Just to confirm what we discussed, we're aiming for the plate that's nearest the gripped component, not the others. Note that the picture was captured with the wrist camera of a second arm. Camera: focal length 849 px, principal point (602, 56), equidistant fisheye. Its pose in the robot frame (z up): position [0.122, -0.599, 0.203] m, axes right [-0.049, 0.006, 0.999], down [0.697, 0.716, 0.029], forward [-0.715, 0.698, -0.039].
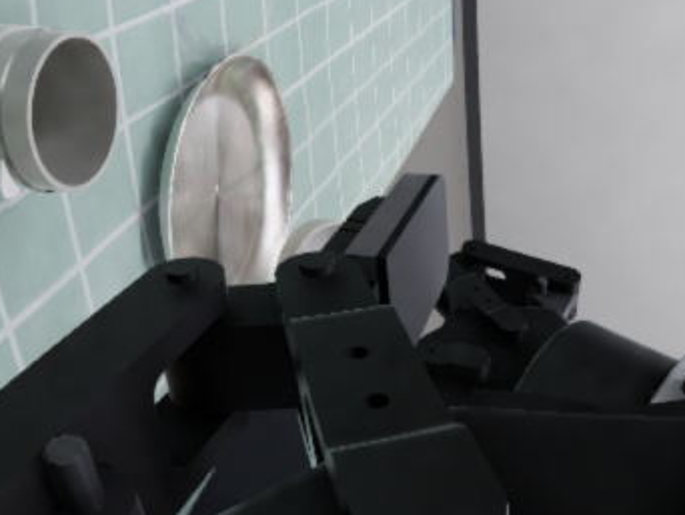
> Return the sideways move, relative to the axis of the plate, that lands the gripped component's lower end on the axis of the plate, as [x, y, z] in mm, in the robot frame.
[-25.4, -21.0, 0.0]
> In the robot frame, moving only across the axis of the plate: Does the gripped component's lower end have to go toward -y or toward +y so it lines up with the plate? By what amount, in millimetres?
21.0 mm -y
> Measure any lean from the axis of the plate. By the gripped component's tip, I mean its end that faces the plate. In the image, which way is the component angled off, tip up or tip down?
Tip up
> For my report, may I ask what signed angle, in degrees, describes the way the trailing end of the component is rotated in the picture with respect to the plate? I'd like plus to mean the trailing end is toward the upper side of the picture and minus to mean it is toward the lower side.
-6°
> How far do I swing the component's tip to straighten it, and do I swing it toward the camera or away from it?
28°, toward the camera
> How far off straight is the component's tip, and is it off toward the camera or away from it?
28°, away from the camera
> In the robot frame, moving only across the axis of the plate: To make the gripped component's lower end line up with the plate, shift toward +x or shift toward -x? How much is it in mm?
25.4 mm -x
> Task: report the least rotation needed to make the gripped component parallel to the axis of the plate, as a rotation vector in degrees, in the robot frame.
[-20, -20, 0]
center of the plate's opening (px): (238, 196)
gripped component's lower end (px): (317, 272)
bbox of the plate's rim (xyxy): [169, 59, 291, 331]
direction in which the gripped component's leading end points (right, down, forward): [-0.86, -0.01, 0.51]
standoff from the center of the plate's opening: 43.0 mm
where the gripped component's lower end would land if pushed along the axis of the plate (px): (237, 263)
